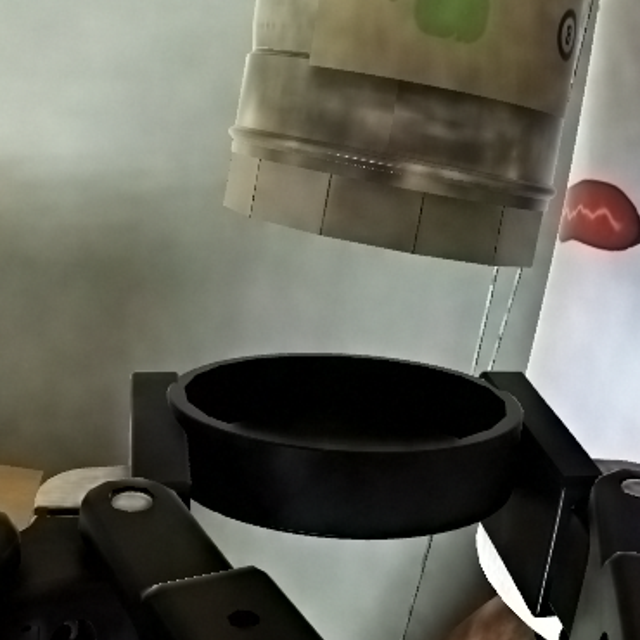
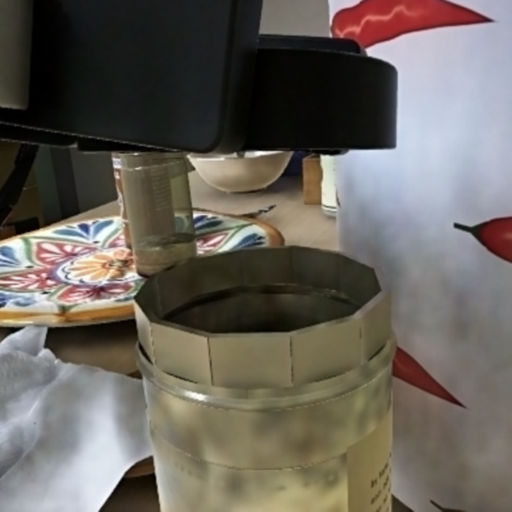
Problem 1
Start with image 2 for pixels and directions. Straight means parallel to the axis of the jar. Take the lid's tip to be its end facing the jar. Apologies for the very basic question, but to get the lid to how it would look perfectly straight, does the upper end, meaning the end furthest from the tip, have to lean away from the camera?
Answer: No

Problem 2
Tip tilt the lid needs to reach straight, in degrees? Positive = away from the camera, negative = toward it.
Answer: +7°

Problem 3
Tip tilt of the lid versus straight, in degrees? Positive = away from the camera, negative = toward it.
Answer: -7°

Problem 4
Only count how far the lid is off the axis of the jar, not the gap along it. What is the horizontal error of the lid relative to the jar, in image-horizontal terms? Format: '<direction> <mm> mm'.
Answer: left 2.4 mm

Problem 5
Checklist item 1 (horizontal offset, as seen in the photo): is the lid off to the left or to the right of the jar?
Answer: Left

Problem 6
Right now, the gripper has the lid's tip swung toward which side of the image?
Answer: Left
